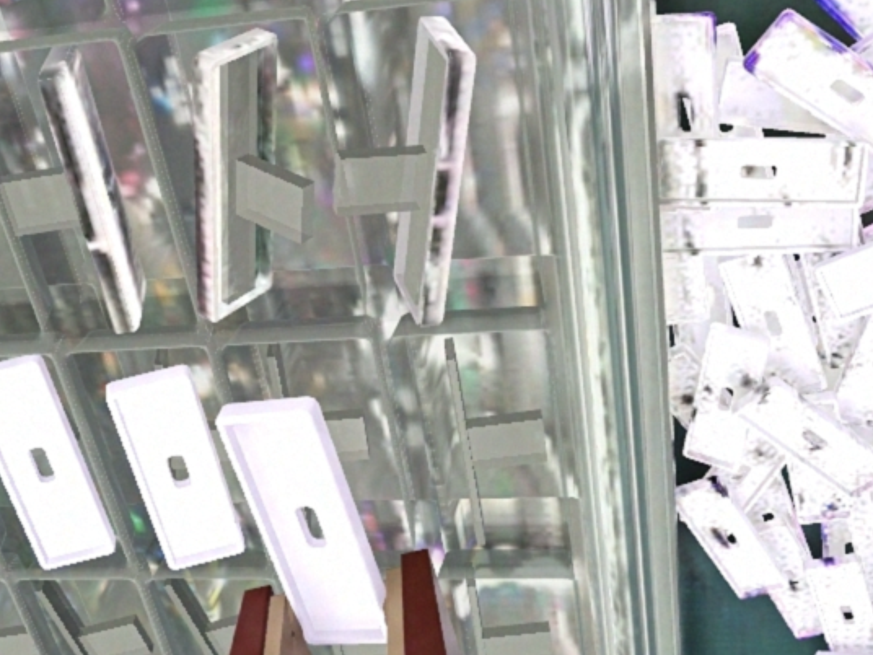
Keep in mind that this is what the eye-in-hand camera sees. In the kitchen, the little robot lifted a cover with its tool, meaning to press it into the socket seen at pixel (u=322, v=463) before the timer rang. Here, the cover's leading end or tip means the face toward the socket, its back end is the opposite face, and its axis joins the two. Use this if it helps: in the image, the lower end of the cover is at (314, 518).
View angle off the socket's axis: 42°
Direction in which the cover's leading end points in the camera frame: [0.25, -0.55, 0.80]
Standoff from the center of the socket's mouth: 23.2 mm
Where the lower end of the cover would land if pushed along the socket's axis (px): (348, 401)
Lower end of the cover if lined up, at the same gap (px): (286, 582)

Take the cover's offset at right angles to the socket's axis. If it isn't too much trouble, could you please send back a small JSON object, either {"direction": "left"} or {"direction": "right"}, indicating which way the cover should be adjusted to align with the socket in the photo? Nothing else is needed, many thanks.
{"direction": "left"}

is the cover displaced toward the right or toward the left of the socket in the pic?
toward the right

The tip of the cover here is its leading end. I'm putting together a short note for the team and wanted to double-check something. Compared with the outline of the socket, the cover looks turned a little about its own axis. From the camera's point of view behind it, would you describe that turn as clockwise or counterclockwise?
Counterclockwise

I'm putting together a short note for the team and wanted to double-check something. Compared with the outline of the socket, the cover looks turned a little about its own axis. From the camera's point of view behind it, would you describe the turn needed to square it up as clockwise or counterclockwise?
Clockwise

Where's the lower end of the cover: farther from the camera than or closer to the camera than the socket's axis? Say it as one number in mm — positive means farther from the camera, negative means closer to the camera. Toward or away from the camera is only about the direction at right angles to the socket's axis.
-12.1

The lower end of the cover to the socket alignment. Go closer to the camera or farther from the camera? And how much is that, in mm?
Farther, 12.1 mm

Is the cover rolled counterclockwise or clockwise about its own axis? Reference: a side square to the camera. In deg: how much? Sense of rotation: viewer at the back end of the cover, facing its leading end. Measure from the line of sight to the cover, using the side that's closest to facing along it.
Counterclockwise, 34°

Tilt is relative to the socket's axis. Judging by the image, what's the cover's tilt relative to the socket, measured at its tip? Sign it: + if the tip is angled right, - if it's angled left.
4°

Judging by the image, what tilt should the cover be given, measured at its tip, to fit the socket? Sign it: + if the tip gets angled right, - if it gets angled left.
-4°
